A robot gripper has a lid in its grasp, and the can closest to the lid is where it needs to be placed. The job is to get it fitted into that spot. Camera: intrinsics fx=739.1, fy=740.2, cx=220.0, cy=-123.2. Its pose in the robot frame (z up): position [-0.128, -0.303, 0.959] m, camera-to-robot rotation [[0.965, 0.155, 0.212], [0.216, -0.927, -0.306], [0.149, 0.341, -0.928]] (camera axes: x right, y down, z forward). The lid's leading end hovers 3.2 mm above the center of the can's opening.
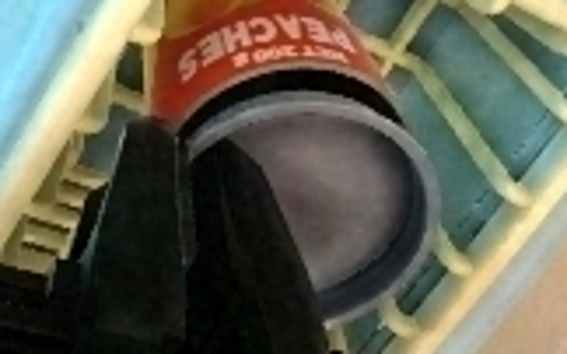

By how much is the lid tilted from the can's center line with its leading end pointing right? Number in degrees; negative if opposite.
4

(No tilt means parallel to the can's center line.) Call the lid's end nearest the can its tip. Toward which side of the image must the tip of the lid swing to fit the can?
Left

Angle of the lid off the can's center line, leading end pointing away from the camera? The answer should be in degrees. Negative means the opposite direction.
1

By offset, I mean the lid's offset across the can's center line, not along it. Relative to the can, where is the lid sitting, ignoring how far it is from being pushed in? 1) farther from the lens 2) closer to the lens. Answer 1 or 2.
1

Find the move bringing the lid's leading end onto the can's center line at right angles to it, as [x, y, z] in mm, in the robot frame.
[-0.6, 3.0, 0.0]

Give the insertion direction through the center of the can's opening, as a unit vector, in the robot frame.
[0.00, 0.00, -1.00]

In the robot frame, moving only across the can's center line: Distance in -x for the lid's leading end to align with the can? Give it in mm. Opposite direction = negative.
0.6
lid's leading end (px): (289, 198)
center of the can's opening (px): (286, 177)
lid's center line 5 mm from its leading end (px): (292, 215)
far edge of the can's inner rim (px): (315, 267)
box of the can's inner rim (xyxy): [158, 68, 409, 275]
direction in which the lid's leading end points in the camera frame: [-0.08, -0.34, 0.94]
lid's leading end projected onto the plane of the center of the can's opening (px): (286, 188)
